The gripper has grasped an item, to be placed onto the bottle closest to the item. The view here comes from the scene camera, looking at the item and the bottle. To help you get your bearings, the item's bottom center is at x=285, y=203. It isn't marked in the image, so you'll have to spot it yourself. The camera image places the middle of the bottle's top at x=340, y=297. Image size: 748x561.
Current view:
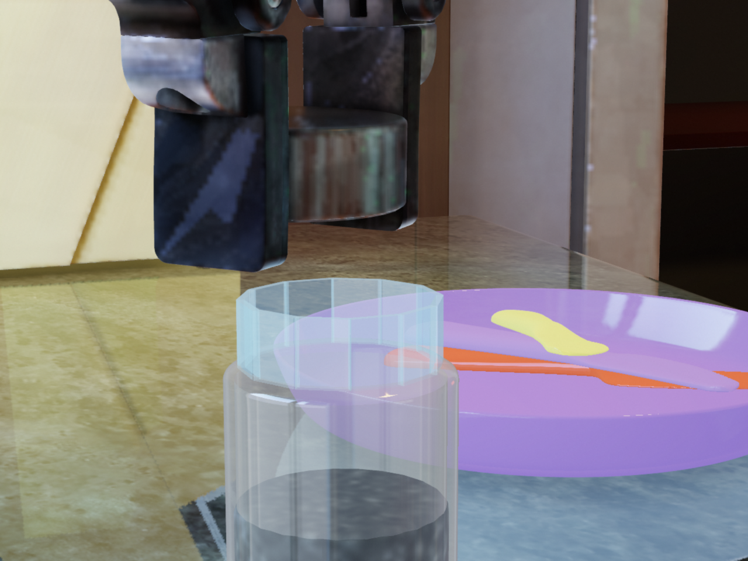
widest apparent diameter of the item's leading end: 243 px
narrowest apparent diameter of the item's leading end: 37 px
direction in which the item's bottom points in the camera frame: [-0.01, 0.98, 0.20]
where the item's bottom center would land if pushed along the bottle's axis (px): x=286, y=296

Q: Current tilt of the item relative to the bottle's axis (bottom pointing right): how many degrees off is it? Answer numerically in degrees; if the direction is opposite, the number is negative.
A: -1

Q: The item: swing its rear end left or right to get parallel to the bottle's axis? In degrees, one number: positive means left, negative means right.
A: 1
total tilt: 1°
